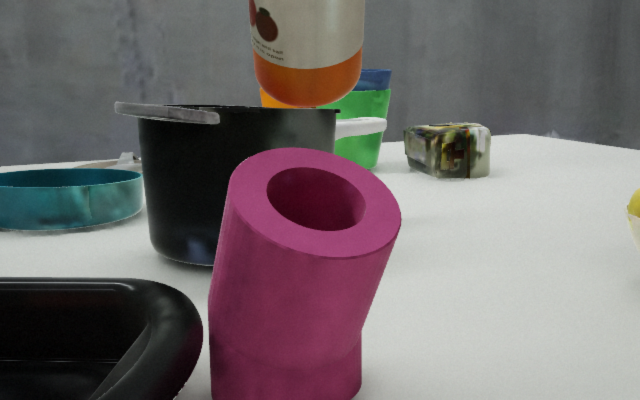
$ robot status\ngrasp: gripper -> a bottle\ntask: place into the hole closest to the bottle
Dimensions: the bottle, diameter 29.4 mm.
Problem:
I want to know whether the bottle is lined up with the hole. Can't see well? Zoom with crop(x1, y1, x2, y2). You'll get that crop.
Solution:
crop(100, 20, 450, 370)
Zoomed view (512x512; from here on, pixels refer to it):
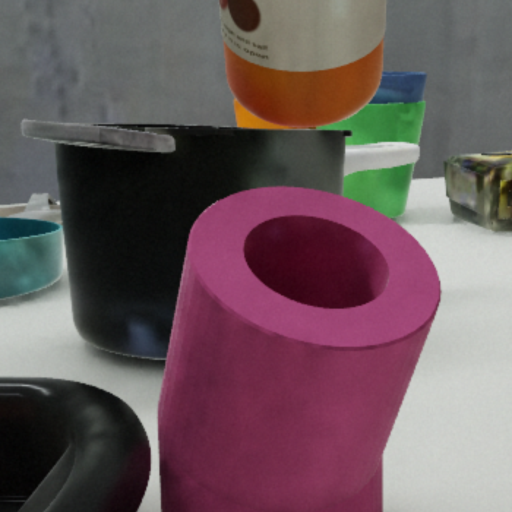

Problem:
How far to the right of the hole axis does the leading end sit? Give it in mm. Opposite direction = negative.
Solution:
-10.5

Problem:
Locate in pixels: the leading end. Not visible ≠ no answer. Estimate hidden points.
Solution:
(304, 95)

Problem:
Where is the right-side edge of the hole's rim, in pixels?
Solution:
(389, 278)

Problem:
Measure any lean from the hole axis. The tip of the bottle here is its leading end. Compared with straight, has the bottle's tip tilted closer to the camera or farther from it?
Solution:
Farther from the camera.

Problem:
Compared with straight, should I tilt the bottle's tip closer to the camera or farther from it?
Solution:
Closer to the camera.

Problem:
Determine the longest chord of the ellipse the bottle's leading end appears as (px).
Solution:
131

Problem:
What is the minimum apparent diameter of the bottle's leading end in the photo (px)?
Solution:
75

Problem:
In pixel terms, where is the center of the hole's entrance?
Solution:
(317, 259)

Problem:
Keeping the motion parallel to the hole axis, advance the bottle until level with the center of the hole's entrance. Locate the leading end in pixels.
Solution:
(270, 238)

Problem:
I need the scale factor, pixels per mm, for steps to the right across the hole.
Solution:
4.9

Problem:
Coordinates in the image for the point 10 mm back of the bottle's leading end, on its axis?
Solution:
(303, 49)

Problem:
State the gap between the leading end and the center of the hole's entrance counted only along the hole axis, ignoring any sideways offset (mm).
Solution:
34.3

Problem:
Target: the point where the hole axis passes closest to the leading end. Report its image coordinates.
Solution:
(357, 116)

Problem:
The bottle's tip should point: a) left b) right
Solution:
a

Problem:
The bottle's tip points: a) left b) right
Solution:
b

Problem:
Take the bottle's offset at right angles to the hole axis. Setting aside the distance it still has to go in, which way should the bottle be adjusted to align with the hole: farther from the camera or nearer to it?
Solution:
Nearer

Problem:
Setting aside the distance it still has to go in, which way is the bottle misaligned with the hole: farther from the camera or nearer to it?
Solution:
Farther

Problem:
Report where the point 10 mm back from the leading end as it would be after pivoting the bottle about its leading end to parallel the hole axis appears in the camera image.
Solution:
(316, 47)

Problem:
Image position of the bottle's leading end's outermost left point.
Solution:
(240, 89)
